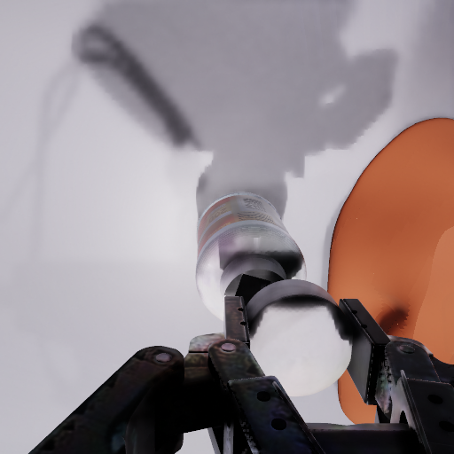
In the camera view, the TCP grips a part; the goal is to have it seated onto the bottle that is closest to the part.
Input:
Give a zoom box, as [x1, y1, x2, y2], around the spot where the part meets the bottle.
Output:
[190, 200, 380, 390]
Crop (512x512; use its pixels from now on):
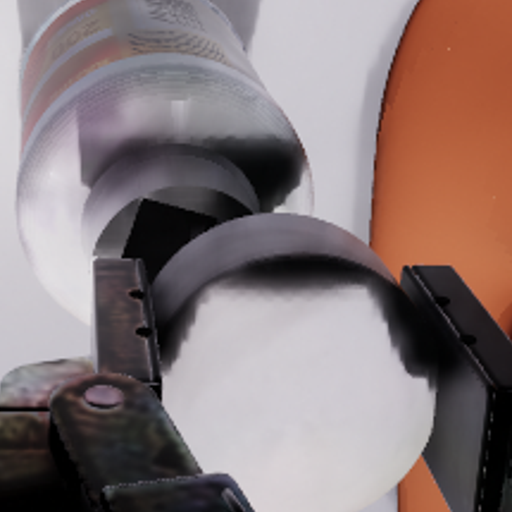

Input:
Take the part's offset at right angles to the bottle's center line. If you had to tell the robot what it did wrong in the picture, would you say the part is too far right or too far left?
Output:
I'd say it's too far right.

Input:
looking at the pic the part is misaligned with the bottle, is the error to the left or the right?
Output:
to the right

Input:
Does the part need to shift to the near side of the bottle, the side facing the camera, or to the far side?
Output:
far

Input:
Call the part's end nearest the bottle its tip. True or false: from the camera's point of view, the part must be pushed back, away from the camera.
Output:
True

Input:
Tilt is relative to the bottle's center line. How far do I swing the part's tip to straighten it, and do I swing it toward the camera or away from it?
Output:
6°, toward the camera

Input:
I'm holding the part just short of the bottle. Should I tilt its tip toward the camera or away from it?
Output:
Toward the camera.
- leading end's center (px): (271, 344)
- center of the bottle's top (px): (182, 270)
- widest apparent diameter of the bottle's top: 183 px
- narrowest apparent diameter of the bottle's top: 163 px
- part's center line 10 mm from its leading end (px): (285, 377)
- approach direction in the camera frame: [-0.06, -0.32, 0.95]
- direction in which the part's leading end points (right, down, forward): [-0.04, -0.22, 0.98]
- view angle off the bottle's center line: 29°
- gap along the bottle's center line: 30 mm
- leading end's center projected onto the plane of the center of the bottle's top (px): (236, 248)
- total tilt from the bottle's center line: 6°
